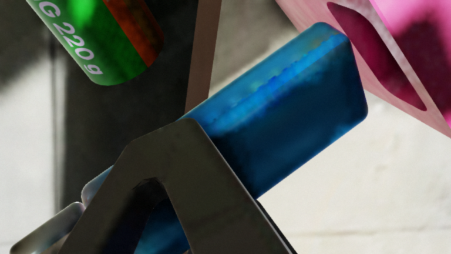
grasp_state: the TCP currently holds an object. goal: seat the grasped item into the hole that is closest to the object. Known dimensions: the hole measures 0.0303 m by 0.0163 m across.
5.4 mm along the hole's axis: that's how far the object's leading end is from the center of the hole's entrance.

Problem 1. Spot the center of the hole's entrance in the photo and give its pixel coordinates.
(377, 57)
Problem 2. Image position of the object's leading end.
(349, 67)
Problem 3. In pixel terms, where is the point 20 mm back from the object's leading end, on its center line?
(273, 121)
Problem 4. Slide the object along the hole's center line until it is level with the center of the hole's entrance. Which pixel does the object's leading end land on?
(368, 49)
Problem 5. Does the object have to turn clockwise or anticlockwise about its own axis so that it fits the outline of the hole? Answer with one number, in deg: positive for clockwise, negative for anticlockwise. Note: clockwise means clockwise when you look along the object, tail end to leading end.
-13
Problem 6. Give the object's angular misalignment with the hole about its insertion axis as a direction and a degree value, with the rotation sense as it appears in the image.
clockwise 13 deg
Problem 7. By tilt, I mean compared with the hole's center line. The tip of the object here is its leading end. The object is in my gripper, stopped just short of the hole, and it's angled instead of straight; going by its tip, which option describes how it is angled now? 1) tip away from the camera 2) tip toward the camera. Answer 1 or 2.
1
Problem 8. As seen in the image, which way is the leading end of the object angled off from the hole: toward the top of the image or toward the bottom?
bottom
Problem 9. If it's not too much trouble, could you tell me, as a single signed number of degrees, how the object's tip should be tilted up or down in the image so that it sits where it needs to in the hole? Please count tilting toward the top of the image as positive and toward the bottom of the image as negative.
+8°
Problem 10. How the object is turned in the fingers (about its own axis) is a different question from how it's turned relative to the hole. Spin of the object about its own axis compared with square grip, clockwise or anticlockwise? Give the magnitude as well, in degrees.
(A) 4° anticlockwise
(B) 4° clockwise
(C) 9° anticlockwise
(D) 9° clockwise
B
